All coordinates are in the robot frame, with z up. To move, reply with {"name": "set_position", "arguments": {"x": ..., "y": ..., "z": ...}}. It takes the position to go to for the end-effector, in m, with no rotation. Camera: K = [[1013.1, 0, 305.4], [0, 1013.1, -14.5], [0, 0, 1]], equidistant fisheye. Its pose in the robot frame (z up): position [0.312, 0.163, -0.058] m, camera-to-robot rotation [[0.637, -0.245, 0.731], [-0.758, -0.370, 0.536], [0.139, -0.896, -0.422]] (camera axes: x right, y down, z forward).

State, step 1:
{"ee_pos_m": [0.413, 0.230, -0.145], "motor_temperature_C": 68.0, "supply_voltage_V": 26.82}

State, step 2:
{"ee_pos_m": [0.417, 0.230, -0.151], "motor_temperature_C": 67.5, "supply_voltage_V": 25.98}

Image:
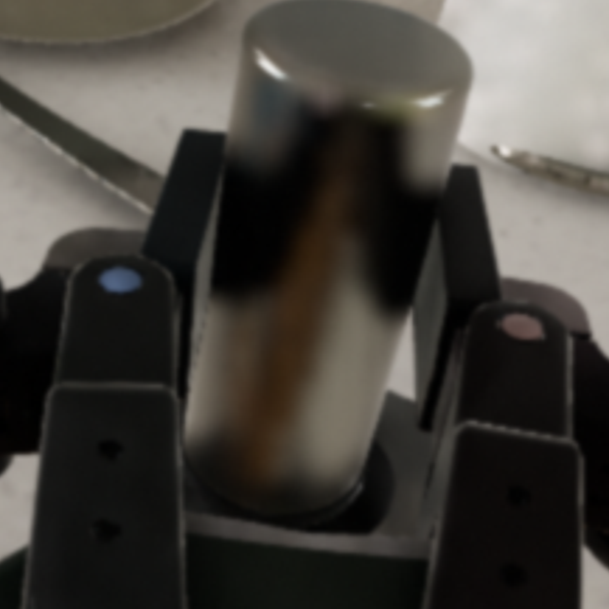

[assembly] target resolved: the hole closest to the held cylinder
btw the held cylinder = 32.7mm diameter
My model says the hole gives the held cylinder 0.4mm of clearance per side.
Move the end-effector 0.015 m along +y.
{"name": "set_position", "arguments": {"x": 0.417, "y": 0.245, "z": -0.151}}
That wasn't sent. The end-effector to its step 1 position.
{"name": "set_position", "arguments": {"x": 0.413, "y": 0.230, "z": -0.145}}
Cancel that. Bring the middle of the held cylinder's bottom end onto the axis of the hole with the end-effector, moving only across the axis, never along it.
{"name": "set_position", "arguments": {"x": 0.420, "y": 0.225, "z": -0.151}}
